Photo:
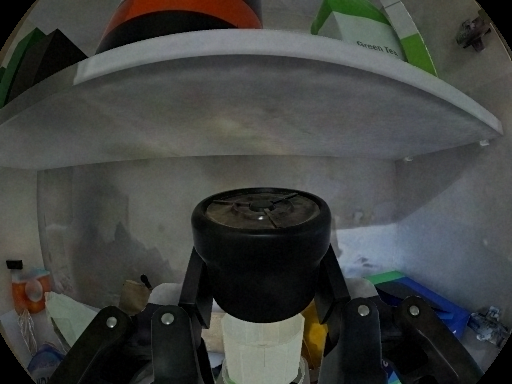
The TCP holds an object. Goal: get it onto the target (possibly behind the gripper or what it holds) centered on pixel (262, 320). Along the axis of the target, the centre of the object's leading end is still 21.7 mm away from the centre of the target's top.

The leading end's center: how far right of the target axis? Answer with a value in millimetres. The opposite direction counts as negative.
0.5
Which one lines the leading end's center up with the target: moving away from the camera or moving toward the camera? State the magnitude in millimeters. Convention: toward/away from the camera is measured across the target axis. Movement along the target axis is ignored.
away, 0.8 mm
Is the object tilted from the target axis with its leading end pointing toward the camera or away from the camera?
away
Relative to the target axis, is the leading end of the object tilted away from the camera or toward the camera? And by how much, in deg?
away, 16°
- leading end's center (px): [263, 283]
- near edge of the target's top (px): [262, 348]
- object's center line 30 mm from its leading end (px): [262, 224]
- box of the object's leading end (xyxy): [211, 256, 315, 324]
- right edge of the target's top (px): [304, 318]
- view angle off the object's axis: 49°
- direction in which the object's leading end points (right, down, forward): [0.03, 0.96, 0.26]
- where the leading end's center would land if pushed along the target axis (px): [264, 321]
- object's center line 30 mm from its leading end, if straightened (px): [263, 218]
